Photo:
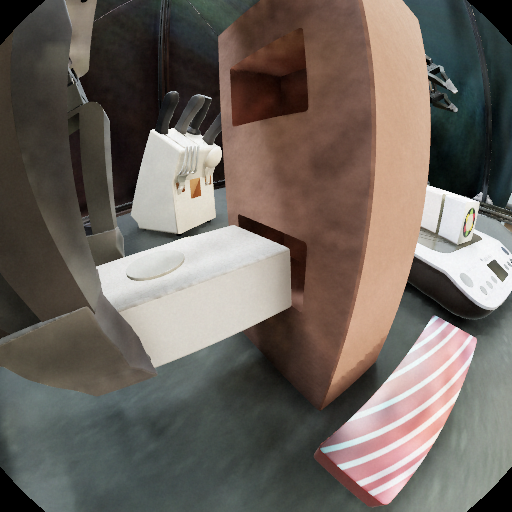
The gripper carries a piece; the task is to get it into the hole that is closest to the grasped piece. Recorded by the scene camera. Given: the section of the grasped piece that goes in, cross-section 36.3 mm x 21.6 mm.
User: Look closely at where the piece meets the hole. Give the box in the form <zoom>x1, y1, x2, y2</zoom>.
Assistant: <zoom>40, 150, 320, 430</zoom>
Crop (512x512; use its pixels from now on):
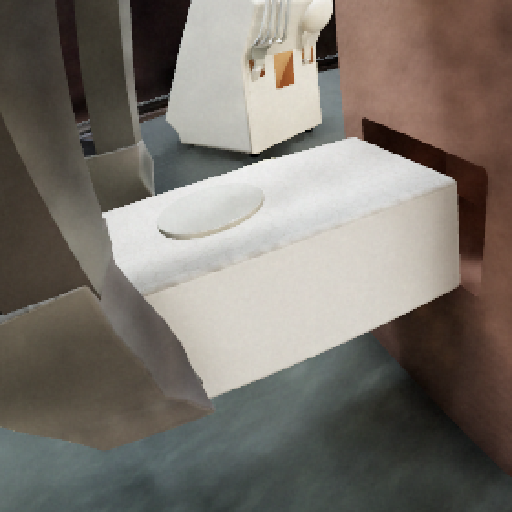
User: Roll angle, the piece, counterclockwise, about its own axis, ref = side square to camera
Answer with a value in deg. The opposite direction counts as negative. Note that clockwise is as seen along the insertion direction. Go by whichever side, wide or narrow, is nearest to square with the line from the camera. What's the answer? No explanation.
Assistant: -29
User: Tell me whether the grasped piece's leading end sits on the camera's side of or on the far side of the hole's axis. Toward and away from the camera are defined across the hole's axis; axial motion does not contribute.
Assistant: Far side
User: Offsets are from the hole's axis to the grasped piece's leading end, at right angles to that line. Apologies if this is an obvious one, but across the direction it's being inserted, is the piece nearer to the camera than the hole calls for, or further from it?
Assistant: further
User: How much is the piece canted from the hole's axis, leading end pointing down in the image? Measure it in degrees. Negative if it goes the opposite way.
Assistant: -1
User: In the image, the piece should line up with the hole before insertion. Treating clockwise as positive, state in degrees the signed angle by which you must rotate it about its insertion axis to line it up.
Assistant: +3°
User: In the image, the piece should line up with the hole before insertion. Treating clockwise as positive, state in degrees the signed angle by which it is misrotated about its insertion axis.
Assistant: -3°
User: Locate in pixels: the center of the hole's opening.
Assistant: (414, 197)
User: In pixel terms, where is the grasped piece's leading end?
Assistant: (403, 203)
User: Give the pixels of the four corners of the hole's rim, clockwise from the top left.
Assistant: (361, 116), (488, 170), (479, 298), (368, 214)
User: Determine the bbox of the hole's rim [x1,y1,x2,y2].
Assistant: [361, 116, 488, 298]
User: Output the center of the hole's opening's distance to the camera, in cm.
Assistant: 8.3 cm
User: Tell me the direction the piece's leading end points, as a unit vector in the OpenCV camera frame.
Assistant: [0.84, -0.29, 0.45]
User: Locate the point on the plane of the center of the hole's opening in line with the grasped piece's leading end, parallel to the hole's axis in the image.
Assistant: (408, 201)
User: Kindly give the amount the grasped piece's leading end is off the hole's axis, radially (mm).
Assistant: 3 mm
